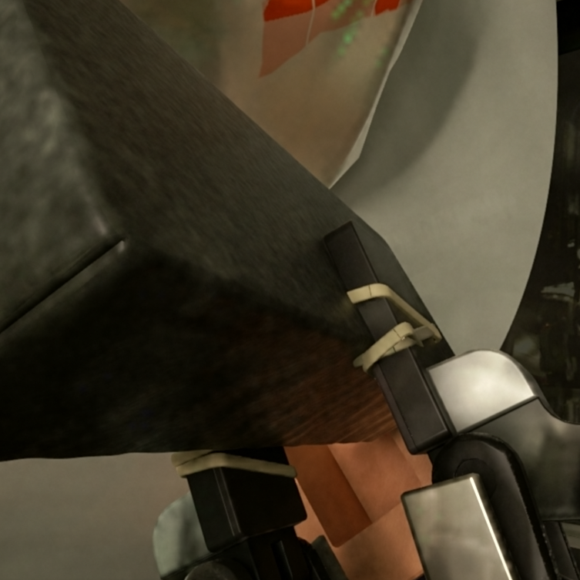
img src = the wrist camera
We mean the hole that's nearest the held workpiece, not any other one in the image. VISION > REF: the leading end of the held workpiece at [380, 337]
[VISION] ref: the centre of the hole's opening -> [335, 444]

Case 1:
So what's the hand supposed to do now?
Tilt the held workpiece's back end 3° up in the image, pivoting on its leading end. Twist it 6° counterclockwise, as seen from its back end. Move the held workpiece 33.1 mm down in the image and 11.5 mm away from the camera. Then slide it straight in.

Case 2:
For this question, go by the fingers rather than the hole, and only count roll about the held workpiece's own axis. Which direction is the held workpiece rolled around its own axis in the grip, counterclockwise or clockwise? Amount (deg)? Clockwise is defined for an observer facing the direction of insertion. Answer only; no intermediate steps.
4° counterclockwise
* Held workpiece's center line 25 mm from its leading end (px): [346, 323]
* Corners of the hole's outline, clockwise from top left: [258, 408], [335, 347], [423, 486], [334, 551]
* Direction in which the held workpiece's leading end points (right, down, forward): [0.36, 0.22, 0.91]
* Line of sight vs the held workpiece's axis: 21°
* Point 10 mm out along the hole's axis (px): [321, 443]
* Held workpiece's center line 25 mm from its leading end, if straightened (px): [346, 318]
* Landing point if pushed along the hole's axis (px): [398, 348]
